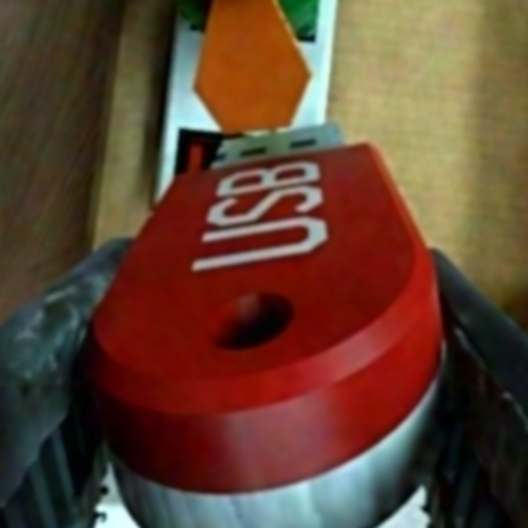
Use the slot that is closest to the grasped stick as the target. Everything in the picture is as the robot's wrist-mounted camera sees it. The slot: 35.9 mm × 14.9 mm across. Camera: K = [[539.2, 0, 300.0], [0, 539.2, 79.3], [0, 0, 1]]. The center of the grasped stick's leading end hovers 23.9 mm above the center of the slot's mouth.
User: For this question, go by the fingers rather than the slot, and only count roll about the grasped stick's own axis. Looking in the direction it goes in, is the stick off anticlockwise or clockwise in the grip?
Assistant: anticlockwise

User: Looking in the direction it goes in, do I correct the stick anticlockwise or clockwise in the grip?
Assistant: clockwise

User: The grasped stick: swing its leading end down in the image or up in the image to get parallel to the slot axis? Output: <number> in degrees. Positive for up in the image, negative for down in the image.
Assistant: -13

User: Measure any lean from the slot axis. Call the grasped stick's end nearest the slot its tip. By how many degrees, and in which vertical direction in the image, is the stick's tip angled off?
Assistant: 13° up

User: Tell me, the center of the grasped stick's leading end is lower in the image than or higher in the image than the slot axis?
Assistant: Higher

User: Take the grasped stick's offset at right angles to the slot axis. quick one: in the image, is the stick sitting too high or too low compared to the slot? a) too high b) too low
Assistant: a

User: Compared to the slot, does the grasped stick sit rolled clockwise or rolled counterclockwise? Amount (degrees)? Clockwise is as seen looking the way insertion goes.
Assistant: Counterclockwise, 16°

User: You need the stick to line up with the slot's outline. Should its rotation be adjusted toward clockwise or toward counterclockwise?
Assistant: It should be adjusted toward clockwise.
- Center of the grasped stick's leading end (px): [283, 150]
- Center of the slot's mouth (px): [238, 166]
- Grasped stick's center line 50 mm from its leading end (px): [279, 225]
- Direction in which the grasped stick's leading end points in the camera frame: [-0.01, -0.17, 0.98]
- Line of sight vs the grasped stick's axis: 17°
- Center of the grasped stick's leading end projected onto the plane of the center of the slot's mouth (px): [284, 144]
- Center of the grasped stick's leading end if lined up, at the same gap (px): [230, 175]
